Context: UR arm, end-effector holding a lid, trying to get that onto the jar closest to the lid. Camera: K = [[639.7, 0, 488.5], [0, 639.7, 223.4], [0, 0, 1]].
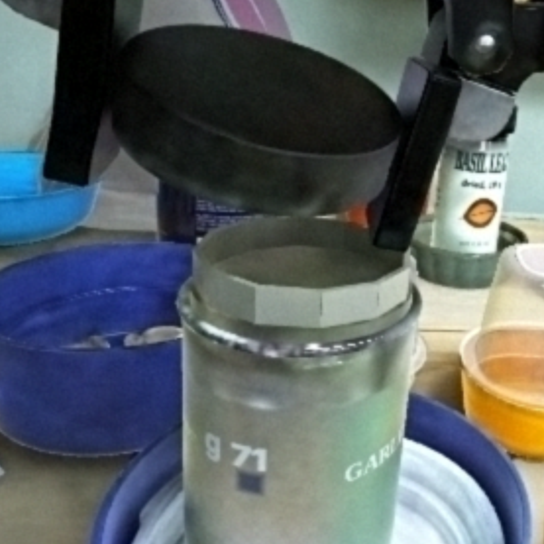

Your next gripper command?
Swing the lid's back end 10° left and 17° farther from the camera, pivoting on its lower end. Shift the lid 9.9 mm right and 0.9 mm farther from the camera. Then guide it straight on.
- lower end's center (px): (261, 140)
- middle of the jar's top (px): (308, 248)
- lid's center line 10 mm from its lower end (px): (271, 94)
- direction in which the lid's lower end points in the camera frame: [-0.37, 0.80, 0.48]
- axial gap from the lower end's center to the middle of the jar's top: 22.2 mm
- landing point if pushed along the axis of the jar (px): (258, 248)
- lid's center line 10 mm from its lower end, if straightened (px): (262, 88)
